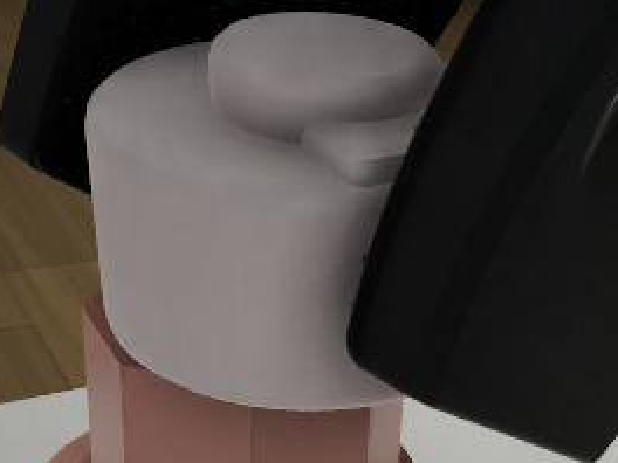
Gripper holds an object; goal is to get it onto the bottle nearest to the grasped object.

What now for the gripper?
Tilt the object's upper end 2° to the right and 2° further from the camera, pivoting on its leading end. Shift the object 4.4 mm to the left and 1.5 mm further from the camera. Then guide it straight on.
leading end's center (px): (321, 306)
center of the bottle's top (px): (251, 306)
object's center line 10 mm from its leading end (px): (321, 168)
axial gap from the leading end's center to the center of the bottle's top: 1.0 mm
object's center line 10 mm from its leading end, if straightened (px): (328, 166)
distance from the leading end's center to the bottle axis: 4.6 mm
